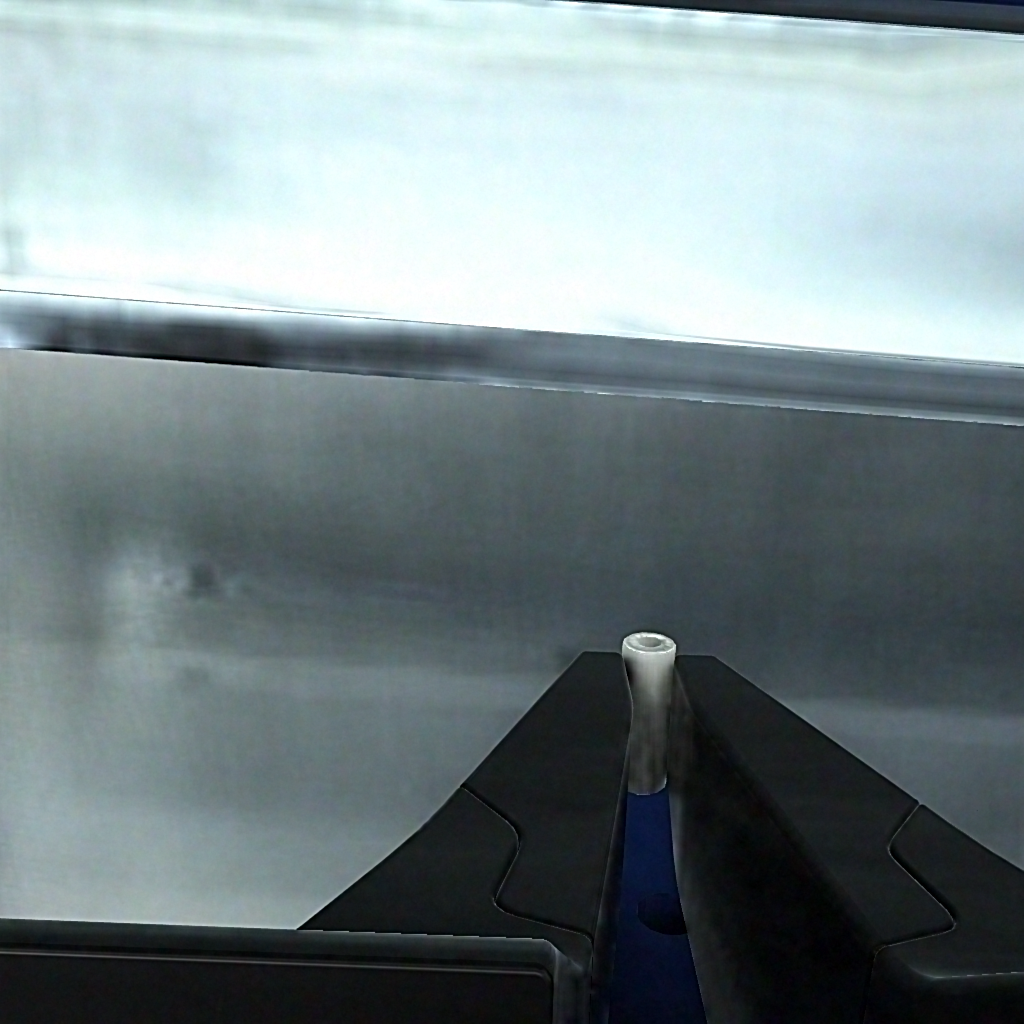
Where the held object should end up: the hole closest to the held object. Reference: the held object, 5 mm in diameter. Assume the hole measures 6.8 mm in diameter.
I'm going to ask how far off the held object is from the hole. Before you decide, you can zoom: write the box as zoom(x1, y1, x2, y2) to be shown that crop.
zoom(260, 460, 820, 1020)
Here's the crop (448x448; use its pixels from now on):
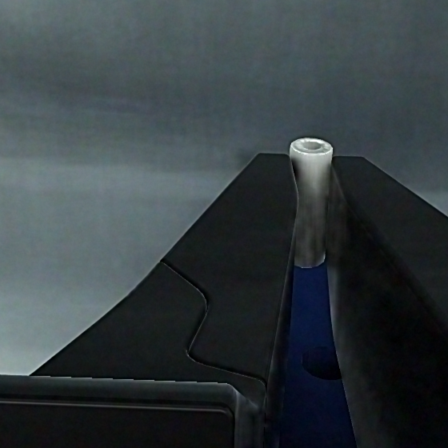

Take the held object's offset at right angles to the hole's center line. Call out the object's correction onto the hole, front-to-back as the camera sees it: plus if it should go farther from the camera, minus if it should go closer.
+2.5 mm

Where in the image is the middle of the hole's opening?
[327, 362]

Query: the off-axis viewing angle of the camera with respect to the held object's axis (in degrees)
59

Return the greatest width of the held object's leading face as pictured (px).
40

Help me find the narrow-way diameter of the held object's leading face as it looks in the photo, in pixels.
21

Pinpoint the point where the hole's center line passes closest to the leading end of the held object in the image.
[335, 250]

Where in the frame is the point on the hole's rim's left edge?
[300, 359]

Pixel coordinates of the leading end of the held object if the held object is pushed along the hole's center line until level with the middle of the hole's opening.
[297, 371]

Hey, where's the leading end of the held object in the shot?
[304, 257]

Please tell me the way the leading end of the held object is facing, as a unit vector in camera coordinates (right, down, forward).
[-0.02, 0.95, 0.31]

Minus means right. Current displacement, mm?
3.7 mm

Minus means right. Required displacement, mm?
-3.7 mm
